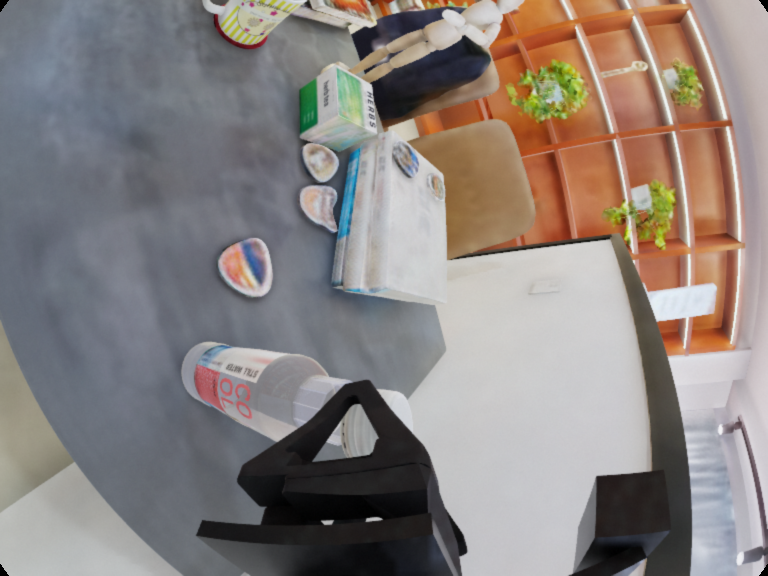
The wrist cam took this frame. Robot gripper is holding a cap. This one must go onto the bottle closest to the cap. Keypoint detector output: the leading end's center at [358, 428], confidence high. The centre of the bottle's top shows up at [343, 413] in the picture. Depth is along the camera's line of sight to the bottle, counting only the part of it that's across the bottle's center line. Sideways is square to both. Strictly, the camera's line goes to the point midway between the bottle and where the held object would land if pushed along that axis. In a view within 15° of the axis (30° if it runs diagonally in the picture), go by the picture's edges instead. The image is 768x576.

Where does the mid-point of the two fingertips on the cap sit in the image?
[372, 413]

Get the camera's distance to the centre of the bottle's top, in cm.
17.6 cm

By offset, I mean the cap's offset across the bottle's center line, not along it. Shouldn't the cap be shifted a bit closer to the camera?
Yes

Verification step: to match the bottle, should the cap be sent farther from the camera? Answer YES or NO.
NO

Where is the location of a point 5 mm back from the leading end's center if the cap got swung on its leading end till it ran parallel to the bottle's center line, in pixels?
[365, 430]

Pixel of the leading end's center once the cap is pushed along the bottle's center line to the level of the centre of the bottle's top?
[350, 426]

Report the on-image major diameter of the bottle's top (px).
66 px

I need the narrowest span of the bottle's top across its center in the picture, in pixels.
46 px

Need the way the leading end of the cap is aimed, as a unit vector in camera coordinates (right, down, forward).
[-0.92, 0.16, 0.36]

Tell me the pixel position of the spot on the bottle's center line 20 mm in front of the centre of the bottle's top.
[372, 419]

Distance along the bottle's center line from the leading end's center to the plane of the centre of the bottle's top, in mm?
5.7 mm

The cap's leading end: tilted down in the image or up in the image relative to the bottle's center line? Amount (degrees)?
down, 11 degrees

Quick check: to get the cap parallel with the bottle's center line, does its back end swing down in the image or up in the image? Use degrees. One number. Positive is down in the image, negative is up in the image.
+11

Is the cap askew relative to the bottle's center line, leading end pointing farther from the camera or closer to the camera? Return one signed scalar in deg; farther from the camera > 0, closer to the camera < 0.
-13

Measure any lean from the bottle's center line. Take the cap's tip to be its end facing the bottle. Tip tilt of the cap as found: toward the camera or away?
As found, the tip is tilted 13° toward the camera.

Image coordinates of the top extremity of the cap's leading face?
[360, 394]
